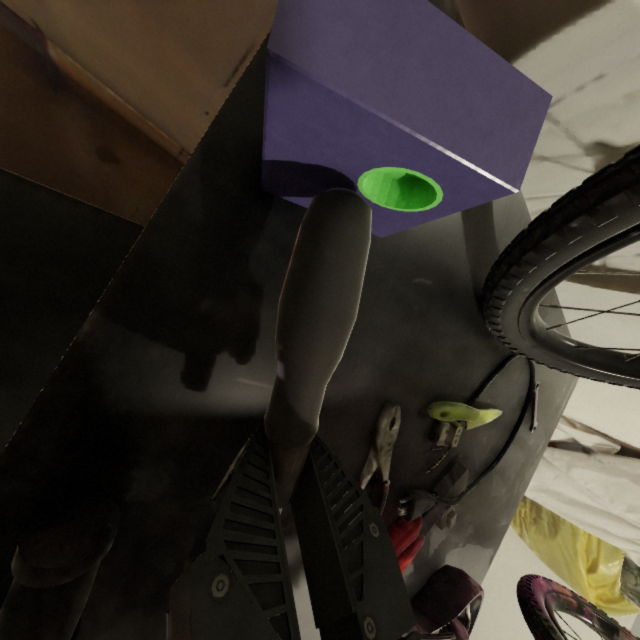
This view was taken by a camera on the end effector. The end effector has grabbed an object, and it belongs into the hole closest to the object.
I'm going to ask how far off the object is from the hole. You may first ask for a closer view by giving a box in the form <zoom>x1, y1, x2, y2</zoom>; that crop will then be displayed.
<zoom>180, 100, 550, 470</zoom>
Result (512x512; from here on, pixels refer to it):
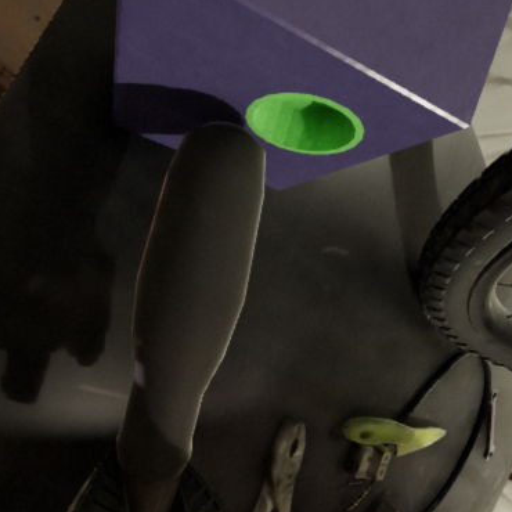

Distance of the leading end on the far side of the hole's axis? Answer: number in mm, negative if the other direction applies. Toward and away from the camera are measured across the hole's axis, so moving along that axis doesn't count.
3.1
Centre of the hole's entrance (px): (301, 127)
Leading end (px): (229, 132)
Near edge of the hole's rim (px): (316, 100)
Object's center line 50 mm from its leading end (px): (186, 294)
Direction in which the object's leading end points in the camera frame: [0.26, -0.96, -0.09]
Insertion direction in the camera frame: [0.28, -0.96, -0.09]
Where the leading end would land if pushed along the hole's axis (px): (234, 115)
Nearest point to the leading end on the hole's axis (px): (296, 145)
